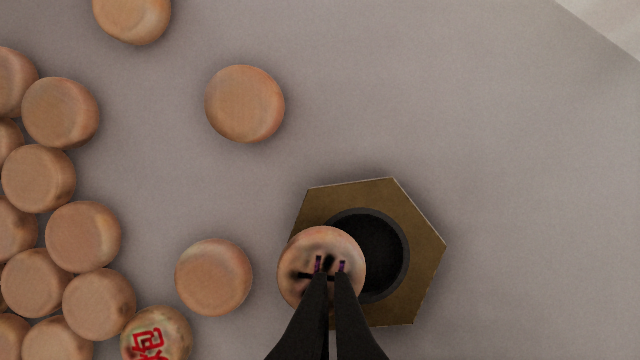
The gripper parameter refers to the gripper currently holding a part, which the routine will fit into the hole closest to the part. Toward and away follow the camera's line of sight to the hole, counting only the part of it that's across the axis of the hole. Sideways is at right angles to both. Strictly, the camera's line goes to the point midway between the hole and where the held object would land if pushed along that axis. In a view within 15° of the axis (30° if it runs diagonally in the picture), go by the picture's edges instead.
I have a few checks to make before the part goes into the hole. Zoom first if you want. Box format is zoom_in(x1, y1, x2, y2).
zoom_in(210, 120, 450, 360)
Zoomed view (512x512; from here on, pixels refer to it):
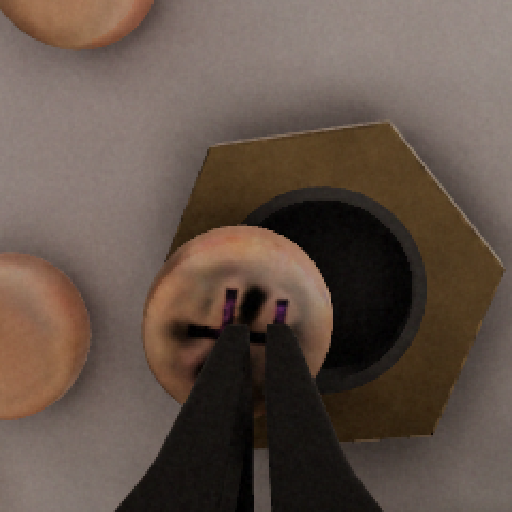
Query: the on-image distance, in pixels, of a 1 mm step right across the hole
6.5
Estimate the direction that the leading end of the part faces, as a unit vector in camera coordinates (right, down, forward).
[0.03, -0.14, 0.99]
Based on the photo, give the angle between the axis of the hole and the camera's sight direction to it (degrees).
14°
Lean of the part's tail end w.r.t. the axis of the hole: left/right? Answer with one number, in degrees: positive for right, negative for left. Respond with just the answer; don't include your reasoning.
9
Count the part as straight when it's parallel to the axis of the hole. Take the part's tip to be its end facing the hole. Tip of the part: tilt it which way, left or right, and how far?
9° to the right
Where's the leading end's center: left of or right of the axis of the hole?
left
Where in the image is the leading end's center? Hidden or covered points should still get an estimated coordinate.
(237, 309)
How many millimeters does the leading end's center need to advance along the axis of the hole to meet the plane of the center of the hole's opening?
Unclear when looking along the axis: about 0 to 11 mm. A side view would settle it.
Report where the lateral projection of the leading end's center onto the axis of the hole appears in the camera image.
(315, 301)
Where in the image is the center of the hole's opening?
(319, 290)
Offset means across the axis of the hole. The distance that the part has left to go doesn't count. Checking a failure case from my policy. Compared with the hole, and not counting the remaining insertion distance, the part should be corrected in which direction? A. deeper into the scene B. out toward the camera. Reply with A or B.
B
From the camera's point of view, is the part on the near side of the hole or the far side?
The far side.
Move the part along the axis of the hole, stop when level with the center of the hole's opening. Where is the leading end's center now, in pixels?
(245, 298)
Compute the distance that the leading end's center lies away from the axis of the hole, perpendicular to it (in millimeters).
12 mm
